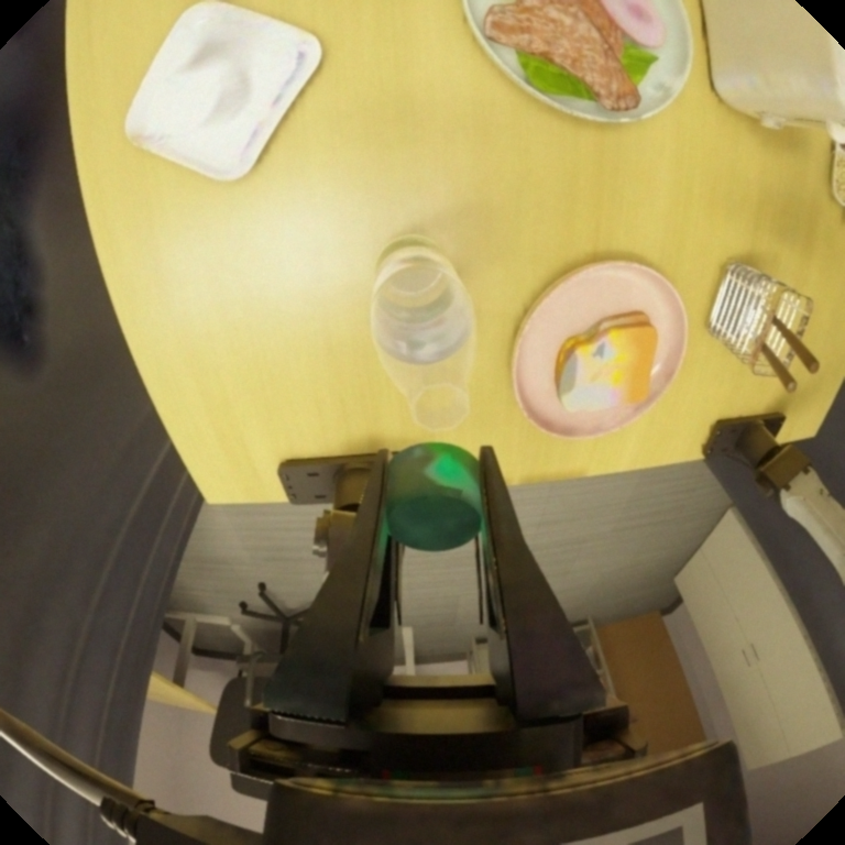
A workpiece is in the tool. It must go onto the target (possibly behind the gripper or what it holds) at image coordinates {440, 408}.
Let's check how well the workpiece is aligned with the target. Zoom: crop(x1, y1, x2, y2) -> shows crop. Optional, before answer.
crop(310, 340, 580, 610)
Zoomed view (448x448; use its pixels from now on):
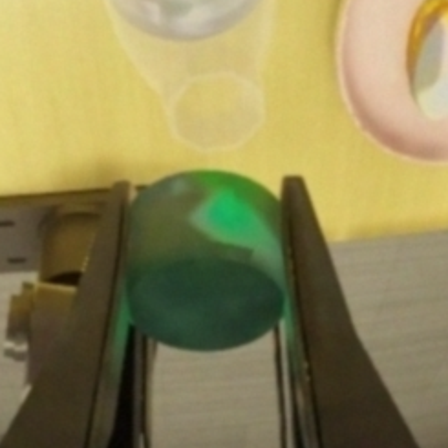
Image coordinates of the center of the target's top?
(215, 113)
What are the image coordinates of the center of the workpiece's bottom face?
(205, 232)
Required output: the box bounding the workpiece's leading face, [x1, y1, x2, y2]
[122, 169, 288, 284]
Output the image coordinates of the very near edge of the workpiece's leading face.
(193, 169)
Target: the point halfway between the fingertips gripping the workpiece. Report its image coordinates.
(204, 198)
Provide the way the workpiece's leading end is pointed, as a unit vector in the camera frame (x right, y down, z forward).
[0.01, -0.61, 0.79]
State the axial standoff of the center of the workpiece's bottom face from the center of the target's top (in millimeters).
39.7 mm
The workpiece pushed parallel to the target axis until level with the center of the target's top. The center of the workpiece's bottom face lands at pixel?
(188, 111)
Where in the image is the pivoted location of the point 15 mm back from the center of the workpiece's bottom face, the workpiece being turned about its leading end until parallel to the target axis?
(213, 293)
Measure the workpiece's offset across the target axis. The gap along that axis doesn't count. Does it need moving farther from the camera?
Yes.
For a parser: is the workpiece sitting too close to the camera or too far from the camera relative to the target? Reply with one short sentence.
It is too close to the camera.
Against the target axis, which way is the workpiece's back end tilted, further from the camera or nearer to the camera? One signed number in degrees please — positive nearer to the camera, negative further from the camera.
1
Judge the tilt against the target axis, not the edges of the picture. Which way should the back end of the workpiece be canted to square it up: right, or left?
It should be canted right.
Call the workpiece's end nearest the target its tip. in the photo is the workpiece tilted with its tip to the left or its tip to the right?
right
